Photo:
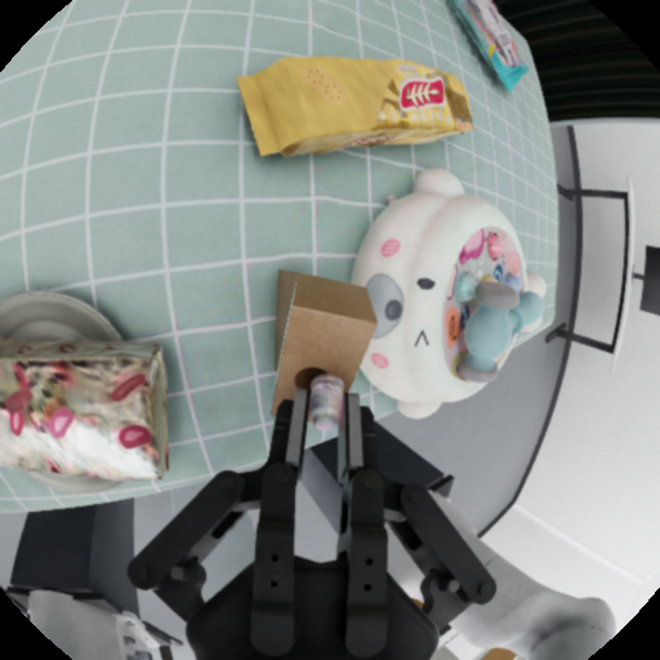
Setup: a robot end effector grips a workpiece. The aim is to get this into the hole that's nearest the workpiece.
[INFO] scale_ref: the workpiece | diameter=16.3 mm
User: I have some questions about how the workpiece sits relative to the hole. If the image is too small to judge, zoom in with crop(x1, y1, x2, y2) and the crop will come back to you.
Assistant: crop(270, 320, 400, 450)
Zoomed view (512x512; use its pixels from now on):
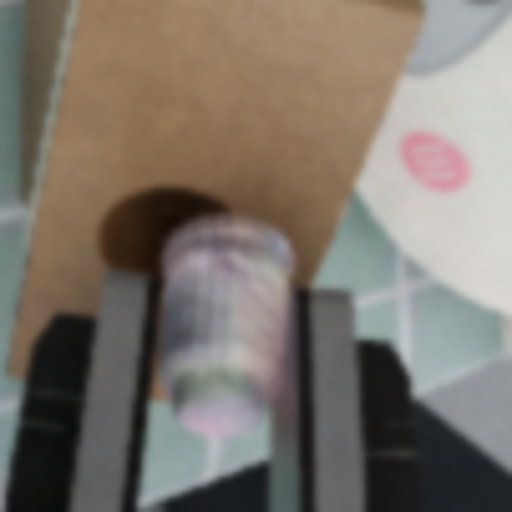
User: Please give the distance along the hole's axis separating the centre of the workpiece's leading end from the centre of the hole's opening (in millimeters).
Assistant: 3.1
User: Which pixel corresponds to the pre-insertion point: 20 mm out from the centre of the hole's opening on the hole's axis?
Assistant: (168, 360)
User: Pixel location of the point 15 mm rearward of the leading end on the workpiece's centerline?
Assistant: (221, 350)
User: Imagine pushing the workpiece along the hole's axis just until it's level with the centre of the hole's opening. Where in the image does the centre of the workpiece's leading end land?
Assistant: (227, 237)
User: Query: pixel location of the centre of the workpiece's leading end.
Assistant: (227, 254)
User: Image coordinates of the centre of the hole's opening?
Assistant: (170, 241)
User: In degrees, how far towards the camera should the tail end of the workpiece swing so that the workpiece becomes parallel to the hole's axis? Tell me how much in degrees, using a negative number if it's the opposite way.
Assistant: 5
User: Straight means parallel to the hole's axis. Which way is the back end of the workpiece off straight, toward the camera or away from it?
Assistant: Away from the camera, by 5°.
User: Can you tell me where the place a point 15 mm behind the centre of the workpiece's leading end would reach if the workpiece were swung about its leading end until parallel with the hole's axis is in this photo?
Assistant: (231, 344)
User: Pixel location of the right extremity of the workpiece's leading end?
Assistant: (292, 256)
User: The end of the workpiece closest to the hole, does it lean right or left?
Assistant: It leans right.
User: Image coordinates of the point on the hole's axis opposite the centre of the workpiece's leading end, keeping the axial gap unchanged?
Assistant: (169, 258)
